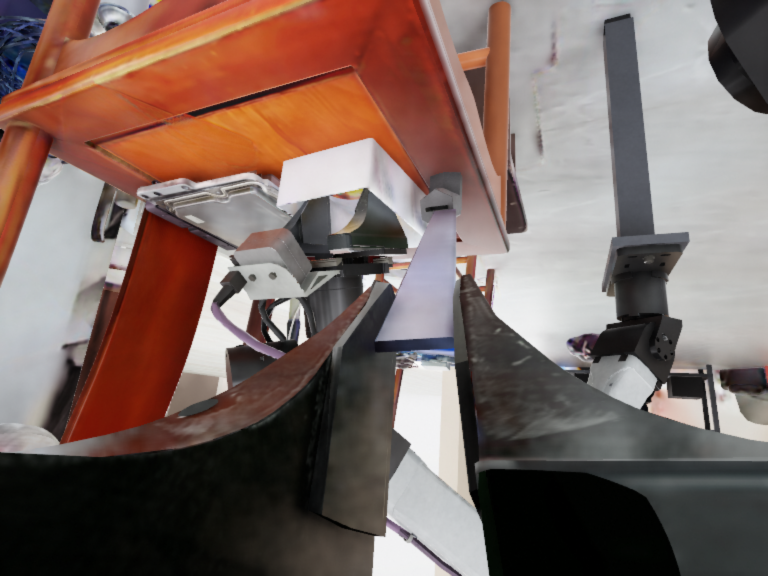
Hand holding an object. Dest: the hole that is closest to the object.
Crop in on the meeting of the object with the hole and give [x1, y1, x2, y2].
[410, 160, 510, 260]
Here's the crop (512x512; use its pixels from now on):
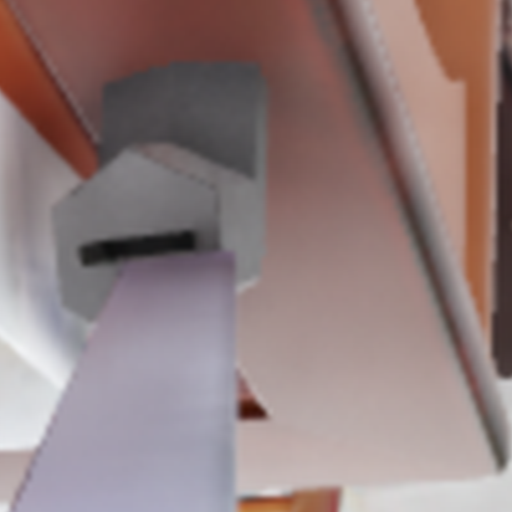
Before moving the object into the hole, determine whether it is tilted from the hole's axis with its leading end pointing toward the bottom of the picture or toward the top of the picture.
up
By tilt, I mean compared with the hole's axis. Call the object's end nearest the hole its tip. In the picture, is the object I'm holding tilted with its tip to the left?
Yes
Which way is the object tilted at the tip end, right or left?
Left
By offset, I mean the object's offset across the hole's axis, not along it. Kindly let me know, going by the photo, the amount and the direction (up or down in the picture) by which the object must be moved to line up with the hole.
Up, 2.3 mm
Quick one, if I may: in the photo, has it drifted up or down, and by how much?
Down, 2.3 mm
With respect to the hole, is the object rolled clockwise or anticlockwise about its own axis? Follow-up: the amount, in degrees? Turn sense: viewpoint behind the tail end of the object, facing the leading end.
clockwise, 1°
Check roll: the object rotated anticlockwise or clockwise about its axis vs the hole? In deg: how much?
clockwise, 1°
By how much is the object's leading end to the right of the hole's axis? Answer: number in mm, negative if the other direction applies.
8.2
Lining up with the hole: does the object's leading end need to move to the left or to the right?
left
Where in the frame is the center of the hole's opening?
[136, 249]
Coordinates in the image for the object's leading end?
[178, 264]
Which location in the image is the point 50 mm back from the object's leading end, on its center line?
[170, 300]
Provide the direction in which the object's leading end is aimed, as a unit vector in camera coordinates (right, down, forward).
[0.16, -0.28, 0.95]
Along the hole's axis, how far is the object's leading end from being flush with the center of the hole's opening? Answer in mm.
Hard to tell from this far: about 0 to 29 mm. A closer look would help.
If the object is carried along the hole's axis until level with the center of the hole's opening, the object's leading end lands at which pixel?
[182, 263]
